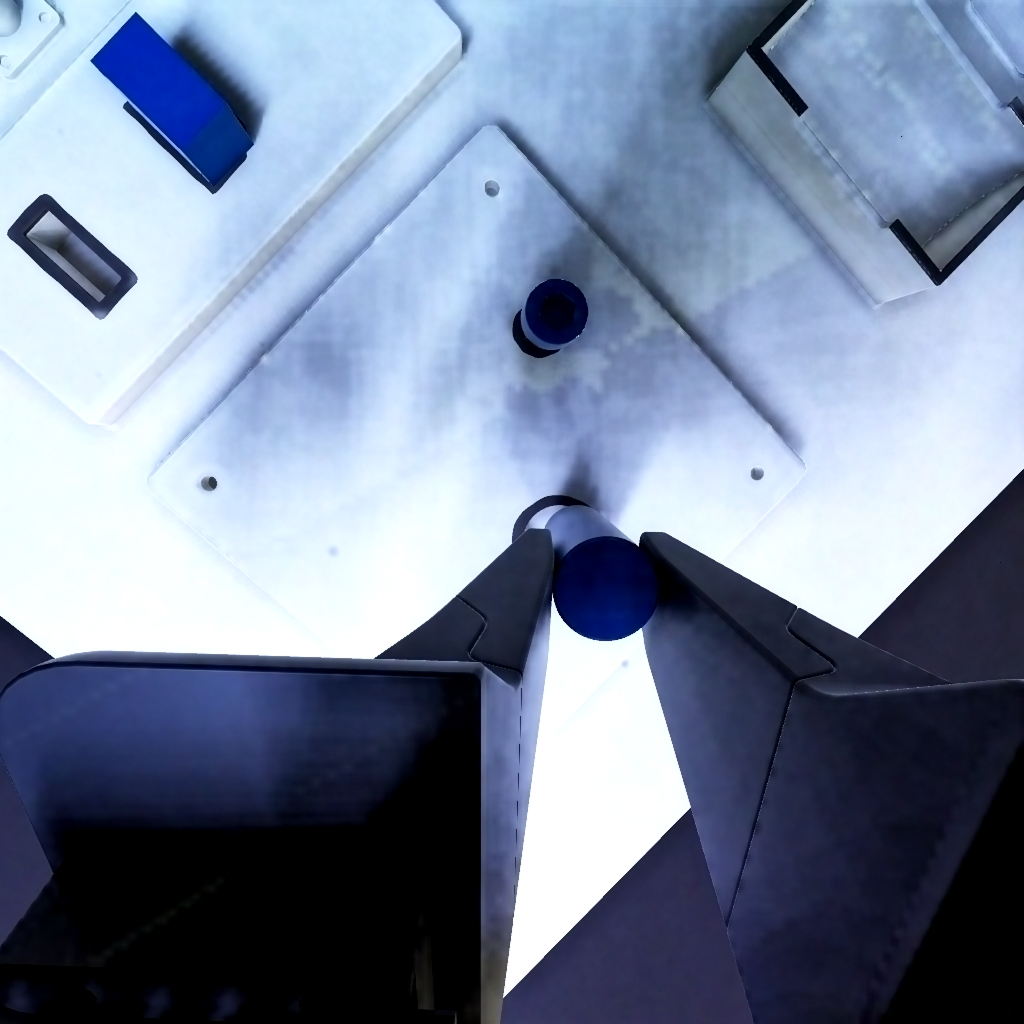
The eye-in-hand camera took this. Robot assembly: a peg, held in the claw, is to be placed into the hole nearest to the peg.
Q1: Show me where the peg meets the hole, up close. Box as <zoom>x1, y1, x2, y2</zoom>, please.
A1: <zoom>430, 410, 690, 670</zoom>
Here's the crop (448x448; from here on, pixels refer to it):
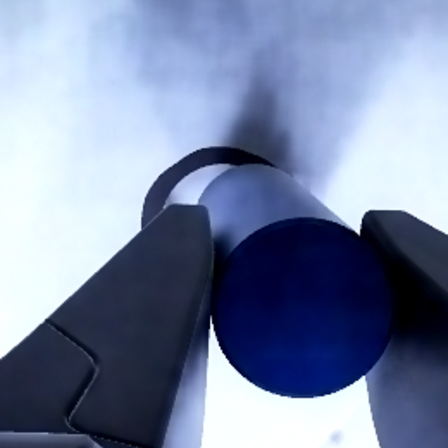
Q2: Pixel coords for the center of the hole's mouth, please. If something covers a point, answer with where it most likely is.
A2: (221, 225)
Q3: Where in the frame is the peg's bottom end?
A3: (253, 223)
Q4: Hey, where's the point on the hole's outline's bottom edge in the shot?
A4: (221, 286)
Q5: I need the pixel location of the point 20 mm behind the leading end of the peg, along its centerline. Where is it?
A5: (267, 249)
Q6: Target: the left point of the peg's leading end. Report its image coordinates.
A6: (193, 223)
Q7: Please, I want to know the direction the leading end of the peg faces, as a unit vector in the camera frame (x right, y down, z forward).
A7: [0.02, -0.10, 0.99]
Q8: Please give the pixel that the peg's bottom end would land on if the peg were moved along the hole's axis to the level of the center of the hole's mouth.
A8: (245, 217)
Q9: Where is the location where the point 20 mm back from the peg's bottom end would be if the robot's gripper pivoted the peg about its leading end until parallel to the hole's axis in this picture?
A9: (289, 251)
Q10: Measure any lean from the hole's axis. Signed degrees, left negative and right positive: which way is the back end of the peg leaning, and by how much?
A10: -7°
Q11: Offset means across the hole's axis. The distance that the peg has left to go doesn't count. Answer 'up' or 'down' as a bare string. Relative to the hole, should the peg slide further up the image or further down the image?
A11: down
